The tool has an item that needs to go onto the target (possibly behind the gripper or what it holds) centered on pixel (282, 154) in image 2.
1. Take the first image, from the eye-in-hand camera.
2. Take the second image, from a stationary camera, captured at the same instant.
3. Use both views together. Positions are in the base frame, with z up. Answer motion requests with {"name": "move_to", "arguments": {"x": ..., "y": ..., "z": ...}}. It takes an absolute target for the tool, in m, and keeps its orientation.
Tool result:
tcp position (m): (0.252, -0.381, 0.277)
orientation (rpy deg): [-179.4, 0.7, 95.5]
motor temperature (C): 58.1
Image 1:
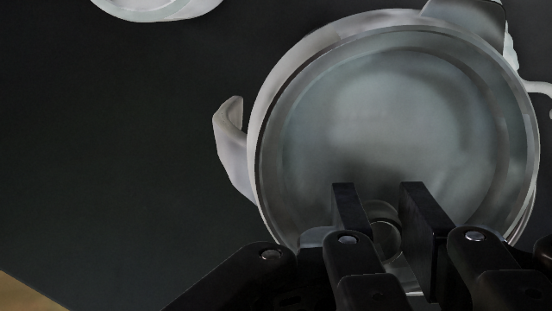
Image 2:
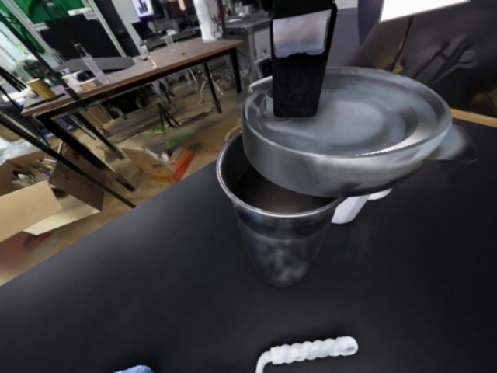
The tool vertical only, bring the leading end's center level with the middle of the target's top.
{"name": "move_to", "arguments": {"x": 0.252, "y": -0.381, "z": 0.273}}
